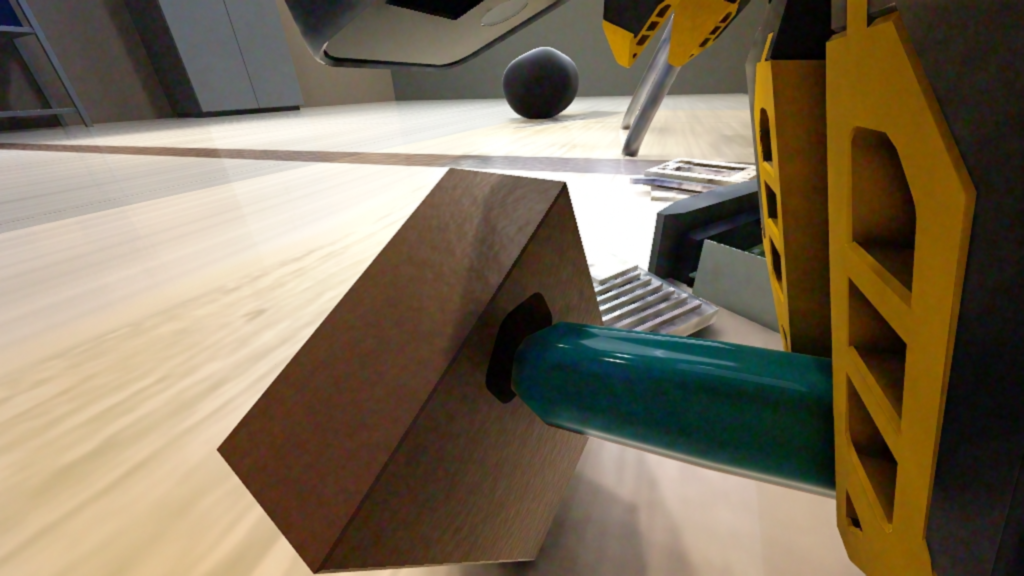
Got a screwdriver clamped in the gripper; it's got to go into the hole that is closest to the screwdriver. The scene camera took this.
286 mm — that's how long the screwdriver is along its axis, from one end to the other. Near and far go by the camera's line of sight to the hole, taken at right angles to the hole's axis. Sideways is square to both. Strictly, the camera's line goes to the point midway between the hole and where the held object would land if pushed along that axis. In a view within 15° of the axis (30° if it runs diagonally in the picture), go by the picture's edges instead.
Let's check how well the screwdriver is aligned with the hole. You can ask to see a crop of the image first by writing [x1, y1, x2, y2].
[470, 96, 950, 576]
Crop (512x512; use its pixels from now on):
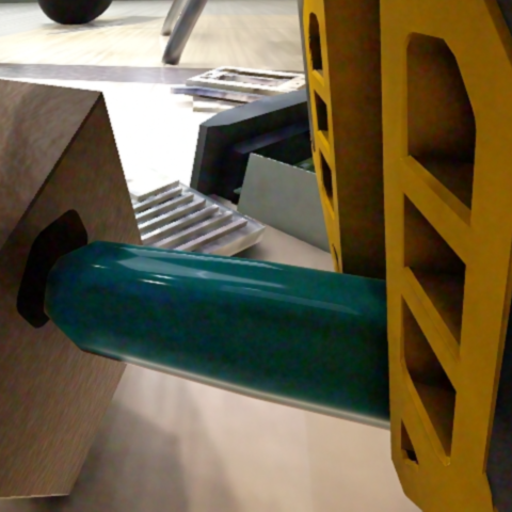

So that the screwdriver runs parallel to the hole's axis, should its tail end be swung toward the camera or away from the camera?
toward

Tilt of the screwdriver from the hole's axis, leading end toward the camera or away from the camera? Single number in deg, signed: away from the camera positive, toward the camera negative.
-5

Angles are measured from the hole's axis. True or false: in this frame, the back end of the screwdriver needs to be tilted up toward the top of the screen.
False

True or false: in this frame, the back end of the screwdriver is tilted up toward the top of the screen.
True

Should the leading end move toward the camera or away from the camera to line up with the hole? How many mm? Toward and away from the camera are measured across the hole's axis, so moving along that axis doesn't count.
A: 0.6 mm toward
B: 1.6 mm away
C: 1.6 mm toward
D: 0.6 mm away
B

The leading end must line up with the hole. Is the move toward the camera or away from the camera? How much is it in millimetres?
1.6 mm away
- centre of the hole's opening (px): (56, 269)
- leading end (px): (52, 287)
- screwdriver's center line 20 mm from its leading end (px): (155, 308)
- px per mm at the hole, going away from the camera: 2.2
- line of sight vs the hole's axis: 63°
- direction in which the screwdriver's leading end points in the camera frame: [-0.91, -0.10, 0.40]
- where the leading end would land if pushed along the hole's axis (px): (45, 284)
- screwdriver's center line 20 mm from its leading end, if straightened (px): (148, 331)
